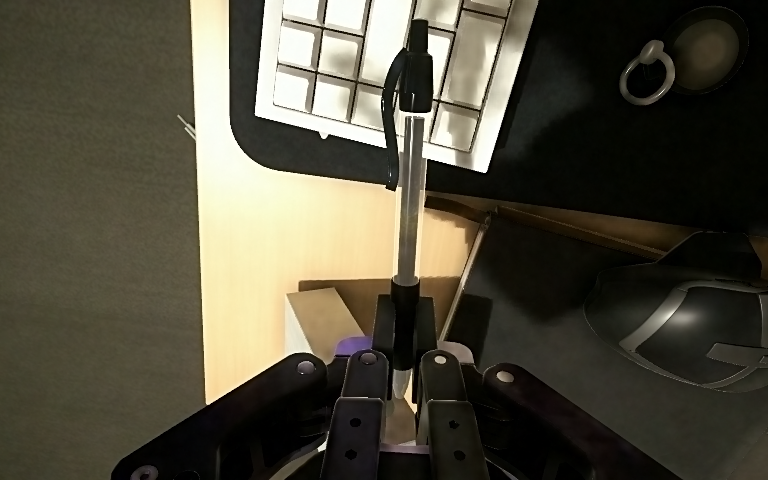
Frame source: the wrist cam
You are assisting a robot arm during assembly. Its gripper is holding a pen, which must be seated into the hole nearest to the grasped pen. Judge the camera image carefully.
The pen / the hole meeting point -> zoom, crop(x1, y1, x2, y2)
crop(300, 310, 440, 450)
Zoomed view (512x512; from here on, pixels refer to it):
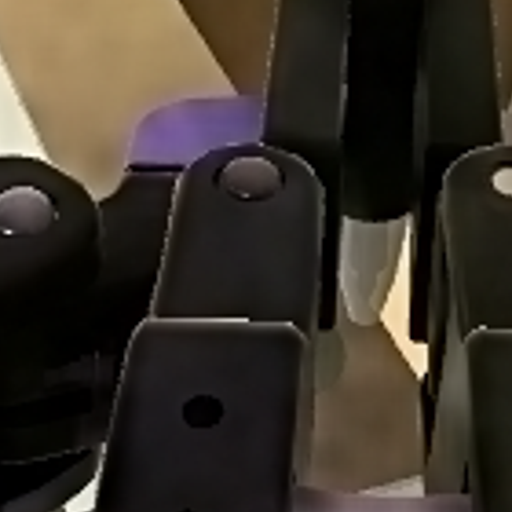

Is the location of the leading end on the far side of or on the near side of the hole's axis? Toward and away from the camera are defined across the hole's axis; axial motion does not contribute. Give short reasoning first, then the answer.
Leading end at (364, 314), hole at (277, 350)
Gap along the axis ≈ 8.7 mm
Pushed straight in, it lands at (357, 372)
Its miss has a component of 10.9 px to the near side
Scale that way ≈ 6.23 px/mm
Offset = 10.9 / 6.23 = 1.7 mm
Answer: Near side
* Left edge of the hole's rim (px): (209, 340)
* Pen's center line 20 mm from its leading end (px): (372, 170)
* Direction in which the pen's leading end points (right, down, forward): [-0.03, 0.92, 0.39]
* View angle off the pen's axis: 49°
